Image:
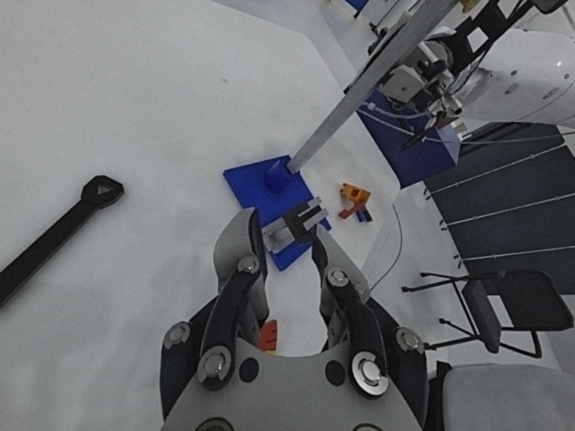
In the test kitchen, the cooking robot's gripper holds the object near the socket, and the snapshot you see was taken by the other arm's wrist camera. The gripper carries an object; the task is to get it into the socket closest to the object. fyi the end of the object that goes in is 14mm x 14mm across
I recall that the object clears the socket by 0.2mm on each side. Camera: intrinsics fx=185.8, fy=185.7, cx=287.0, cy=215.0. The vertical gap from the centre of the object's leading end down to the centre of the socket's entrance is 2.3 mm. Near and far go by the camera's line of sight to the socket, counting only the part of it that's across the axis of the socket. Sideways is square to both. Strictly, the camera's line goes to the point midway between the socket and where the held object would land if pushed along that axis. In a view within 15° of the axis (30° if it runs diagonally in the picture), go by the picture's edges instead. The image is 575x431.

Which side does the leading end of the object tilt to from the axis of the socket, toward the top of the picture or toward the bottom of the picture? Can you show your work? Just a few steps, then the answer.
Leading end at (291, 168)
50 mm back along its center line: (316, 141)
If it were straight, that would be at (318, 145)
The difference has a component of 4.3 px toward the top of the picture
At about 0.89 px/mm, that's 4.3 / 0.89 = 4.8 mm
Its tail end leans asin(4.8 / 50) = 6° that way, so its leading end points toward the bottom of the picture
Answer: down
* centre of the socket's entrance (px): (290, 168)
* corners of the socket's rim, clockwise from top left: (283, 164), (290, 162), (296, 172), (289, 174)
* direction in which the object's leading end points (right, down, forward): [-0.54, 0.44, 0.72]
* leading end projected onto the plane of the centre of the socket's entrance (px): (290, 169)
